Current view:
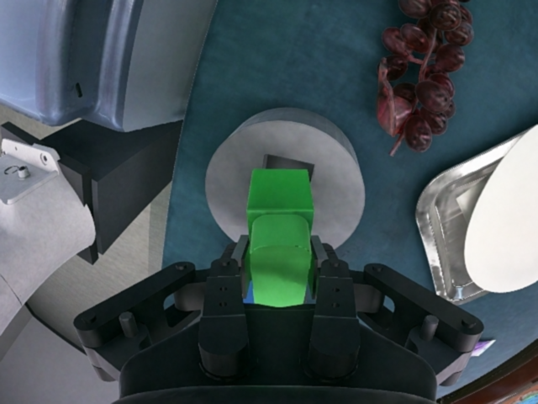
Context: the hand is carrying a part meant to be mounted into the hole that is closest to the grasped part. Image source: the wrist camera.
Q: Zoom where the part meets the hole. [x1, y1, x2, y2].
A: [220, 140, 430, 350]
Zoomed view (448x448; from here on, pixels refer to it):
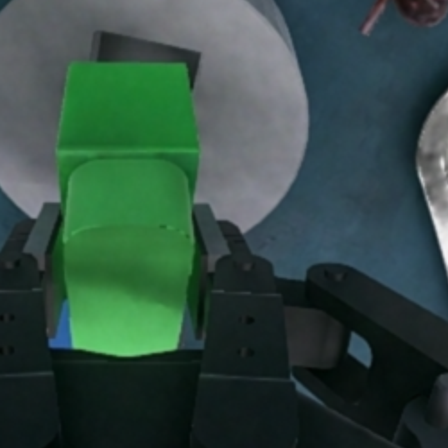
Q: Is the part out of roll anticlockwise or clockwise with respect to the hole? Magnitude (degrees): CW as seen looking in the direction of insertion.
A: Anticlockwise, 8°
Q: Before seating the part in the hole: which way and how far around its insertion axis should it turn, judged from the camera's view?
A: clockwise 8°
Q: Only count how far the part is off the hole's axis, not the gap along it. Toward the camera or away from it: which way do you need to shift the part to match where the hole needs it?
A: Away
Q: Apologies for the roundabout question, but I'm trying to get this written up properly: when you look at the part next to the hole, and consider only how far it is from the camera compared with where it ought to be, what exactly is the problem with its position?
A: It's too close to the camera
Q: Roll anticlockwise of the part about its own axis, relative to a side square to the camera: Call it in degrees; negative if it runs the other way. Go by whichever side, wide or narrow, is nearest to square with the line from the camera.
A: -1
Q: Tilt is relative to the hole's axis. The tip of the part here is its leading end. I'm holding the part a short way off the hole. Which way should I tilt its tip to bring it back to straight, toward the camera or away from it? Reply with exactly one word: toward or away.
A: away
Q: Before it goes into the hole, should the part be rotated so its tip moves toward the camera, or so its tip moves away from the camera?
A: It should be rotated so its tip moves away from the camera.
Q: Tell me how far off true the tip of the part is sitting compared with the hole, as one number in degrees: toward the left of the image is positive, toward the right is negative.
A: 10°
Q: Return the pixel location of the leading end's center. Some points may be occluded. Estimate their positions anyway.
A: (126, 150)
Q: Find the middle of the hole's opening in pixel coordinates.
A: (131, 132)
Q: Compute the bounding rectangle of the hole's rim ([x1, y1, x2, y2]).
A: [70, 29, 206, 218]
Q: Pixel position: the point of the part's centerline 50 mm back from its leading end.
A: (126, 285)
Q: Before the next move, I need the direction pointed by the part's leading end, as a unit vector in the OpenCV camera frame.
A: [0.03, -0.64, 0.77]
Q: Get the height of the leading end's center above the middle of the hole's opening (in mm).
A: 12.7 mm
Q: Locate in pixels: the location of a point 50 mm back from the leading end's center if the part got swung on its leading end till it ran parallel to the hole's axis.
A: (93, 266)
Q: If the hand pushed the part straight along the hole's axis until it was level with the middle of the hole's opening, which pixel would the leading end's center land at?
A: (132, 128)
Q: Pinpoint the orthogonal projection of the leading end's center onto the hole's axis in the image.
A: (125, 154)
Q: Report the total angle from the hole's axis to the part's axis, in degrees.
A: 11°
